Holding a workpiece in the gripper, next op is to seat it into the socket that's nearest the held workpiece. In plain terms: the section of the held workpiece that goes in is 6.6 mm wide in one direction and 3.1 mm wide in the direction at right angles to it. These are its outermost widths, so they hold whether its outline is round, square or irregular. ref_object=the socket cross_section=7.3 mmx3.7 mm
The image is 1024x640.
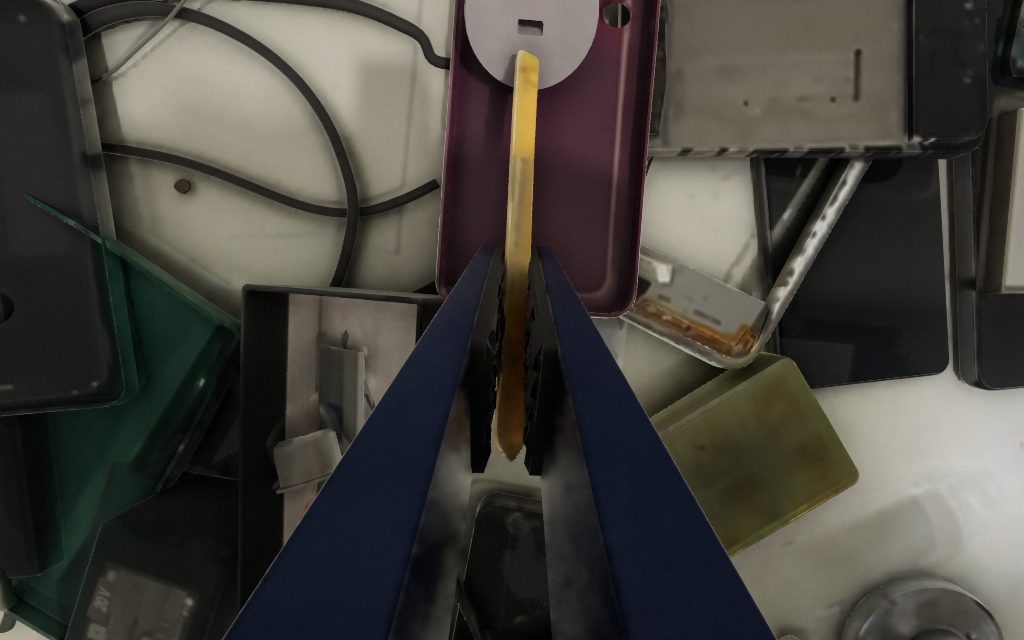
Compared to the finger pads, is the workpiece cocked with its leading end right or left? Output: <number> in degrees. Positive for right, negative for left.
0
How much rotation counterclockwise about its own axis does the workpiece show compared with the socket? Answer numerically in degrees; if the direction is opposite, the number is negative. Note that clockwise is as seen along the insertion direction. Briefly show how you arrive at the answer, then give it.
Across its leading end, its midline runs from (516, 52) to (537, 60)
Matched to the socket, that would run from (516, 55) to (538, 57)
So it's rolled about 18° clockwise
Answer: -18
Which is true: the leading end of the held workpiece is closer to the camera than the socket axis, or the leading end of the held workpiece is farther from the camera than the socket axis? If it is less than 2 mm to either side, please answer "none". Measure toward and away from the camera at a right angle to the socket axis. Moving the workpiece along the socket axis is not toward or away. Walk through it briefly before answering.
Leading end at (527, 56), socket at (530, 27)
Gap along the axis ≈ 4.7 mm
Pushed straight in, it lands at (528, 44)
Its miss has a component of 16.5 px farther from the camera
Scale that way ≈ 3.91 px/mm
Offset = 16.5 / 3.91 = 4.2 mm
Answer: farther
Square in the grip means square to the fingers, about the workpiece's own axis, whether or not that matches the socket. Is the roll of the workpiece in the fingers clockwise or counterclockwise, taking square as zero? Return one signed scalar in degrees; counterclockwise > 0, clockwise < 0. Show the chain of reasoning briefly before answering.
Across its leading end, its midline runs from (516, 52) to (537, 60)
Square in the fingers, that would run from (516, 55) to (538, 57)
So it's rolled about 19° clockwise
Answer: -19
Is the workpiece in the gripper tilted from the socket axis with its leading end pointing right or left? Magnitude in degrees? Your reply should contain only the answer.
1 degree left
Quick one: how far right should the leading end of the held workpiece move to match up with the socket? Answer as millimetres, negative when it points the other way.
+0.3
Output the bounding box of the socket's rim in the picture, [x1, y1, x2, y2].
[517, 18, 544, 36]
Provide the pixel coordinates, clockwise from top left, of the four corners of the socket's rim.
(517, 18), (544, 21), (542, 36), (517, 34)
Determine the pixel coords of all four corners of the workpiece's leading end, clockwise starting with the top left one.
(518, 47), (539, 56), (535, 65), (515, 57)
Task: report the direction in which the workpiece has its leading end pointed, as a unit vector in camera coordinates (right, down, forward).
[0.05, -0.98, 0.20]
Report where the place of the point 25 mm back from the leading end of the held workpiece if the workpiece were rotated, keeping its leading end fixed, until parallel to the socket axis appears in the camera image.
(521, 127)
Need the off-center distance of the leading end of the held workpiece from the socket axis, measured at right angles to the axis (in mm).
4.2
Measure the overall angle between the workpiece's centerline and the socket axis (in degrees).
2
